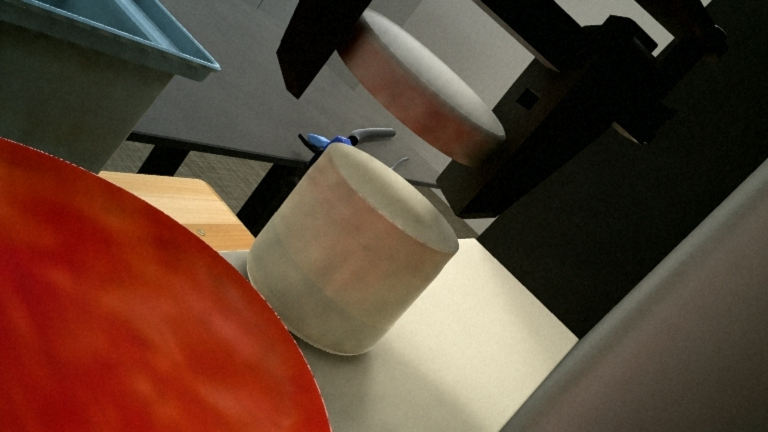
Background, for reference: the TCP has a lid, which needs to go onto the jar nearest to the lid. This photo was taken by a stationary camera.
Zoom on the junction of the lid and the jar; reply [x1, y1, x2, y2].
[210, 0, 560, 350]
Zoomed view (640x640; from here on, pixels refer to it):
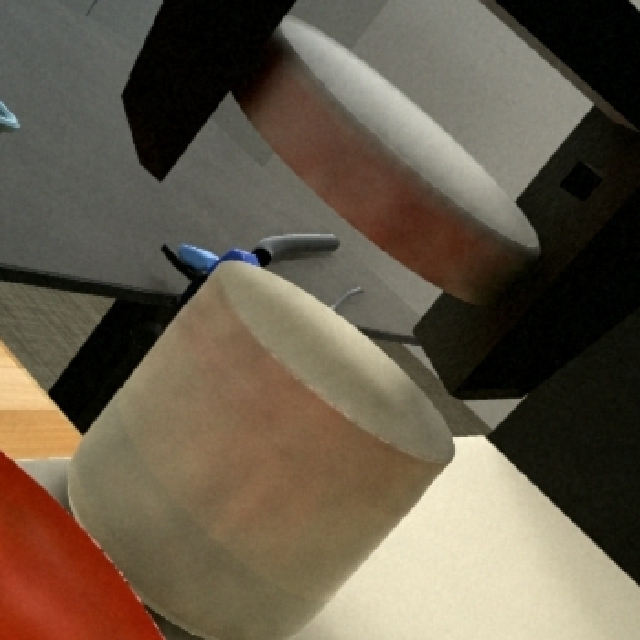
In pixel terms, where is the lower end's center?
(366, 182)
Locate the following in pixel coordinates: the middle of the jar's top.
(340, 356)
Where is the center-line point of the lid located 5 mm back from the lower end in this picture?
(392, 152)
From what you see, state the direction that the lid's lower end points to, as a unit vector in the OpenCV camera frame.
[-0.63, 0.69, 0.36]
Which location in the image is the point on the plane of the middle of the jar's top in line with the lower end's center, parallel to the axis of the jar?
(276, 297)
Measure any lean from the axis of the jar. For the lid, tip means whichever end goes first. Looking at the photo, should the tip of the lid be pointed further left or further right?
It should be pointed further right.
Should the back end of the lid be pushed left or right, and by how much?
Left, 2.4°
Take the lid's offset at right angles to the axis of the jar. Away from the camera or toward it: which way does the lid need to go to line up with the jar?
toward
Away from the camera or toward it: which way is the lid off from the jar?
away
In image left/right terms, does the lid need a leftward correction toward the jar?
No
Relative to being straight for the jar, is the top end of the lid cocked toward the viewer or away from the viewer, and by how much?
Toward the viewer, 5.2°
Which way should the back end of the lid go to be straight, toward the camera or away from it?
Away from the camera, by 5.2°.
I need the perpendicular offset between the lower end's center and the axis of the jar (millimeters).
11.8
